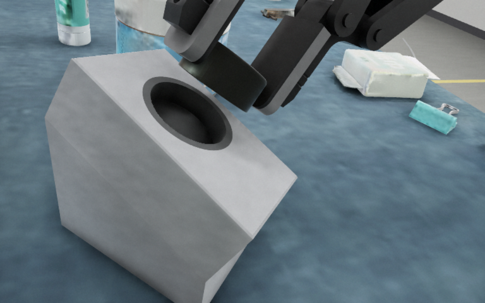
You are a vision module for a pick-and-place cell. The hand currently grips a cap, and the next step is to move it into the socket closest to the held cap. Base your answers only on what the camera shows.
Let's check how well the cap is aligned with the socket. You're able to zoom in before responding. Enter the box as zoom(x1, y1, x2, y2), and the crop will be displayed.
zoom(110, 10, 270, 170)
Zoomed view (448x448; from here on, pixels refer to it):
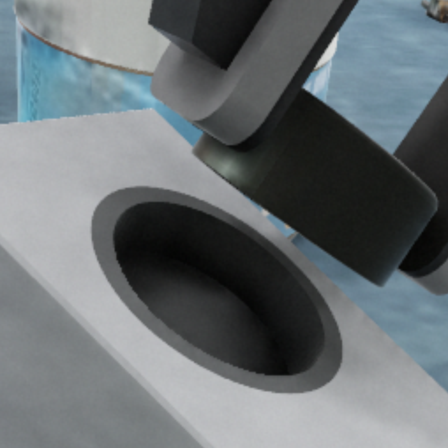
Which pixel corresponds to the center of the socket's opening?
(224, 285)
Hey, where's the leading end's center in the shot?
(284, 226)
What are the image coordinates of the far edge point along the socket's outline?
(256, 242)
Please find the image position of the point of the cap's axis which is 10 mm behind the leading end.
(330, 162)
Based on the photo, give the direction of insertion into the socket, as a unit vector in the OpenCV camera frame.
[-0.58, 0.65, 0.49]
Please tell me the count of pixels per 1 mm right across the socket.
8.0
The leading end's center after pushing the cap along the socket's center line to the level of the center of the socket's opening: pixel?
(248, 275)
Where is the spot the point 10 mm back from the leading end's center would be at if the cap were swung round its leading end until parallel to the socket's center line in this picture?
(327, 167)
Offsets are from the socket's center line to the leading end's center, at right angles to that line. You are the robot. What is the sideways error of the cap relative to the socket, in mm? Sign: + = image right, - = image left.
+1.7 mm
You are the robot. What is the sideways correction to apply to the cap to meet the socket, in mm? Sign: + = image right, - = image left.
-1.7 mm
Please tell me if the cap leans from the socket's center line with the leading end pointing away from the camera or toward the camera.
Toward
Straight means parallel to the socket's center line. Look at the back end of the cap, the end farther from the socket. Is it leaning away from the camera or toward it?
Away
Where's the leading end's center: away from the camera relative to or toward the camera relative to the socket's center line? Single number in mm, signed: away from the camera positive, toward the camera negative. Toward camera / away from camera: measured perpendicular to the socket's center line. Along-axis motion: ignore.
6.1
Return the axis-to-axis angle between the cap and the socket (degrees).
24°
